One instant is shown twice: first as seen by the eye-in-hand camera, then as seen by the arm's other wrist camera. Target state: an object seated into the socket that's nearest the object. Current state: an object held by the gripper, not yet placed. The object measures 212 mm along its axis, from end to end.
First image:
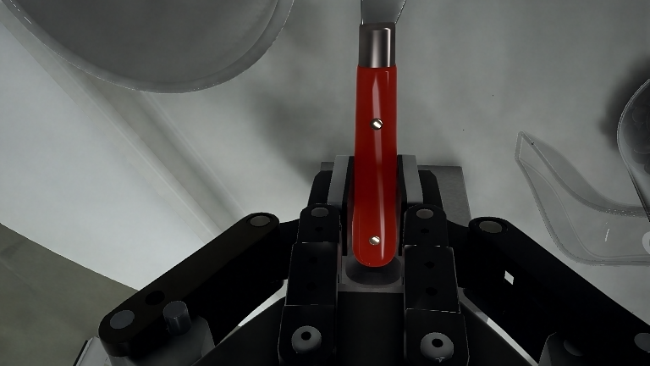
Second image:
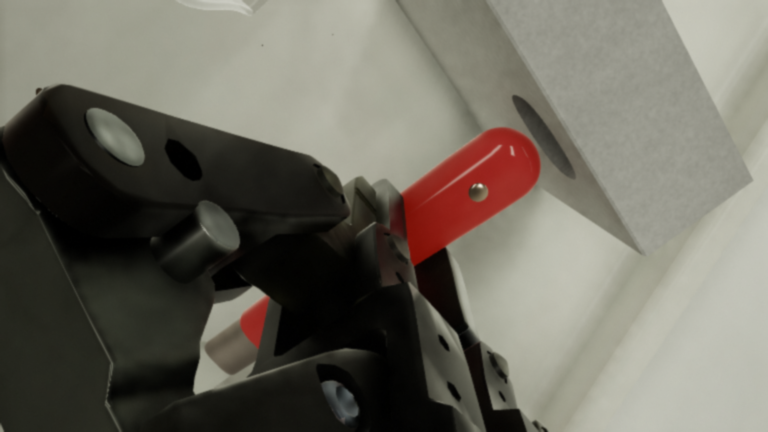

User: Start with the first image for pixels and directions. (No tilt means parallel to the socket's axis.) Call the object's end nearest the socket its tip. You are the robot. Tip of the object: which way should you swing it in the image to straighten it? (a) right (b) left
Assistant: b

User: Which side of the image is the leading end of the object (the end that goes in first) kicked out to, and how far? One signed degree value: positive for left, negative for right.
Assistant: -1.9°

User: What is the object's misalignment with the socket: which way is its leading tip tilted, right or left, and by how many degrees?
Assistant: Right, 1.9 degrees

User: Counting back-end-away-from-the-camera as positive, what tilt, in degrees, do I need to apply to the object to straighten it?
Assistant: -9.8 degrees

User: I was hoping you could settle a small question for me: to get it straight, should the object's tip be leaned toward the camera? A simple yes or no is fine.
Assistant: No

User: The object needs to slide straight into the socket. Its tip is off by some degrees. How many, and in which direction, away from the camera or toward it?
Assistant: 9.8 degrees, toward the camera.
